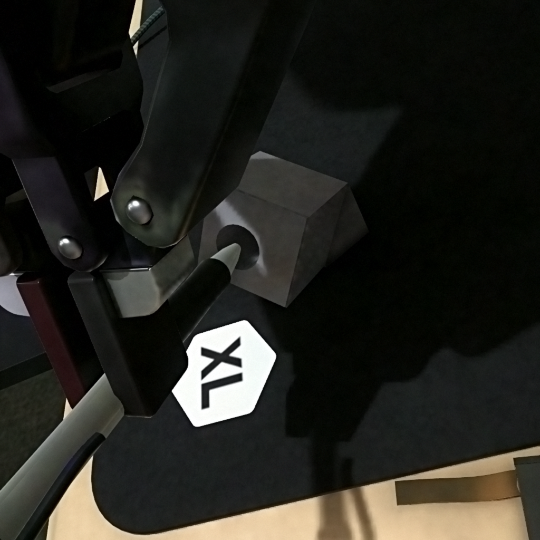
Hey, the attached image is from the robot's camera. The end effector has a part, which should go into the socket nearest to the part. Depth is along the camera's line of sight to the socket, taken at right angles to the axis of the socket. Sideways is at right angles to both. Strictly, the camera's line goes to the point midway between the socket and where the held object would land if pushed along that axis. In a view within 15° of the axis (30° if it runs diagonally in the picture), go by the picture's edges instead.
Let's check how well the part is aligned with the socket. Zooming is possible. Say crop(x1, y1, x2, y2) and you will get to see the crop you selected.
crop(170, 200, 290, 320)
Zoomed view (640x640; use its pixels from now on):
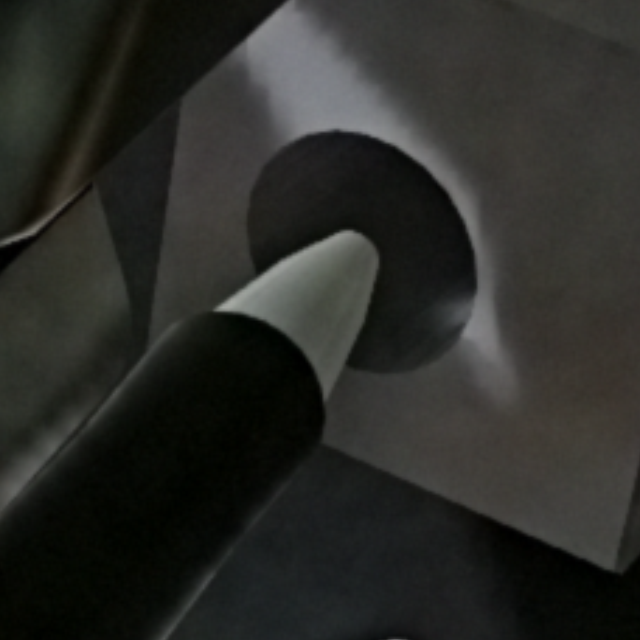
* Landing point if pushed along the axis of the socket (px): (360, 250)
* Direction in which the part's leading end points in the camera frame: [0.33, -0.49, 0.81]
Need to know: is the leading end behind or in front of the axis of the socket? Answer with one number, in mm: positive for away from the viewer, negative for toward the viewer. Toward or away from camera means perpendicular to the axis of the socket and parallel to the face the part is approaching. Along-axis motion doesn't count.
-0.2
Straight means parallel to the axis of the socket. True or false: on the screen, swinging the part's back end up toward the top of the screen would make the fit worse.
False
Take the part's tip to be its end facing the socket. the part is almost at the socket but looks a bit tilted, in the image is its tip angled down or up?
its tip is angled up.
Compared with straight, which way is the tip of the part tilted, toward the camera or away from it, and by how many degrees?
Away from the camera, 2°
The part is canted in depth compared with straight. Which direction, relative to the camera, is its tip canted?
Away from the camera
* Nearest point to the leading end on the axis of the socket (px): (352, 260)
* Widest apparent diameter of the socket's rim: 264 px
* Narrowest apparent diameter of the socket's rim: 208 px
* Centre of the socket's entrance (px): (360, 254)
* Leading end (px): (352, 256)
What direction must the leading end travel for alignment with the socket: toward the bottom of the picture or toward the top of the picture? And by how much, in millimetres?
Down, 0.2 mm
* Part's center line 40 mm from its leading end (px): (65, 600)
